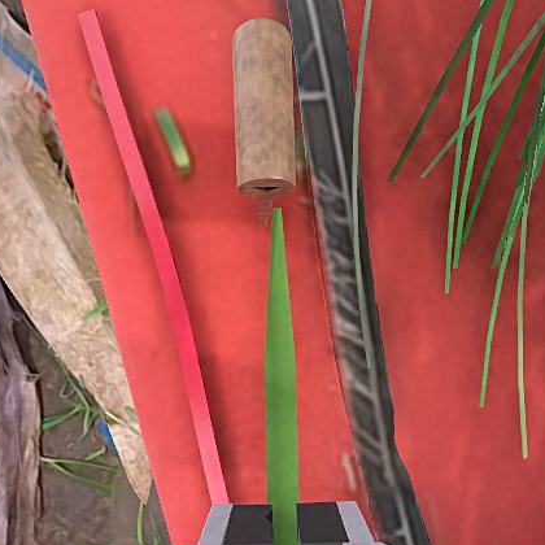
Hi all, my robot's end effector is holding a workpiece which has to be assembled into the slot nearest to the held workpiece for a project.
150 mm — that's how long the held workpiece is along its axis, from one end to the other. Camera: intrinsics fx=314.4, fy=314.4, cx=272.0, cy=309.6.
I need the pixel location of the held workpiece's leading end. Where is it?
(276, 208)
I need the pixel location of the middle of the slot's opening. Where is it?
(266, 189)
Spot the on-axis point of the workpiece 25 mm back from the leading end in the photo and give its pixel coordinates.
(279, 308)
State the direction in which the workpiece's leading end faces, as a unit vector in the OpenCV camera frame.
[-0.03, -1.00, 0.04]
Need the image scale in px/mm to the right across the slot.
3.8
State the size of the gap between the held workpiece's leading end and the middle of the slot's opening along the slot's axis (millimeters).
6.2
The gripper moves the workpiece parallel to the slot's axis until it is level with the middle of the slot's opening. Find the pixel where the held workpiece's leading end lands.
(275, 183)
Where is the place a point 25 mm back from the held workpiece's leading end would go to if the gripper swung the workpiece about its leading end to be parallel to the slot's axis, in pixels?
(279, 308)
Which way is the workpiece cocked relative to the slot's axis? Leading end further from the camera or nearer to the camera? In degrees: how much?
4° further
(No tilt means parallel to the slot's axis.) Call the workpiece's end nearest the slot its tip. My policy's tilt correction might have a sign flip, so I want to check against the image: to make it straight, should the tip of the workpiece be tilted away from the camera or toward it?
The tip should be tilted toward the camera.
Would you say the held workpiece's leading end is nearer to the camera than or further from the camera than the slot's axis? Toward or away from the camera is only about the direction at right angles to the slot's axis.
nearer
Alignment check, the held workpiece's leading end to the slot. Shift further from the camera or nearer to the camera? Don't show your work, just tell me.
further
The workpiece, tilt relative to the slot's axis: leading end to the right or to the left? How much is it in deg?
0°
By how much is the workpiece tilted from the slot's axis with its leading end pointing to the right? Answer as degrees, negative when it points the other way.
0
